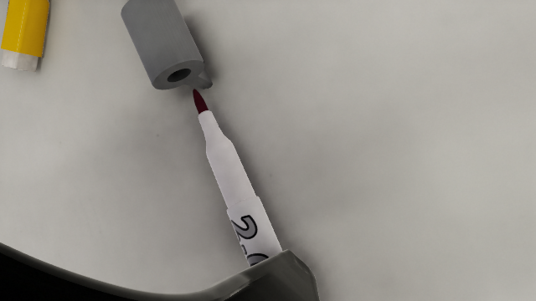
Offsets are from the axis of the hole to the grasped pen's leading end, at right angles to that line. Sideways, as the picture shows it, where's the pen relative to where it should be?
Too far right
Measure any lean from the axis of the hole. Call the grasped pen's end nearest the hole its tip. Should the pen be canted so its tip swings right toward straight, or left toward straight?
Left
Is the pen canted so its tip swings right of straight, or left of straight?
Right
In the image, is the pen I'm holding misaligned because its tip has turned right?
Yes
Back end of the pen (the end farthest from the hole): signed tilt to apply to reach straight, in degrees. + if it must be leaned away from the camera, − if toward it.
4°
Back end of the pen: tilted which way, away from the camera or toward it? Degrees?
Toward the camera, 4°
